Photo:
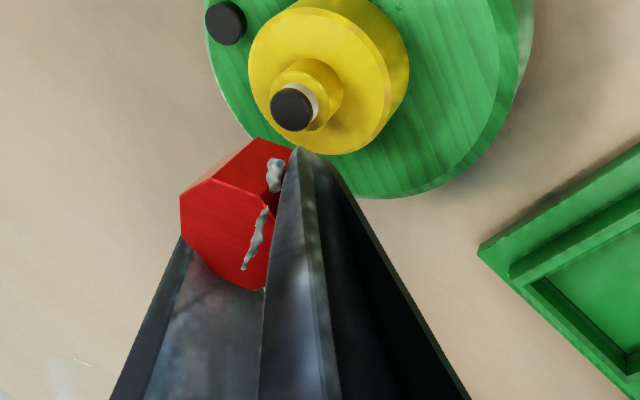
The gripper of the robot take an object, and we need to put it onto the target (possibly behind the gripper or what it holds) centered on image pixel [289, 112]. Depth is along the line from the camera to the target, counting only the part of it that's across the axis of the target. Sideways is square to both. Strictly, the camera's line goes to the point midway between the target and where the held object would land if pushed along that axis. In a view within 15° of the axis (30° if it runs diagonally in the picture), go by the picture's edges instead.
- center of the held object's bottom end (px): [276, 191]
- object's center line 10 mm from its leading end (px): [247, 222]
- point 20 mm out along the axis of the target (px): [230, 167]
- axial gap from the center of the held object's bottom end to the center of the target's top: 9 mm
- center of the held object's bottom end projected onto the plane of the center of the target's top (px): [298, 166]

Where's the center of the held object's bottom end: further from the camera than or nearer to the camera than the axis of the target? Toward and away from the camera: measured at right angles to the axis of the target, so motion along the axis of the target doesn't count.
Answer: further

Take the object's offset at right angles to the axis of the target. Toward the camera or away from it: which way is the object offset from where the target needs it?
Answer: Away
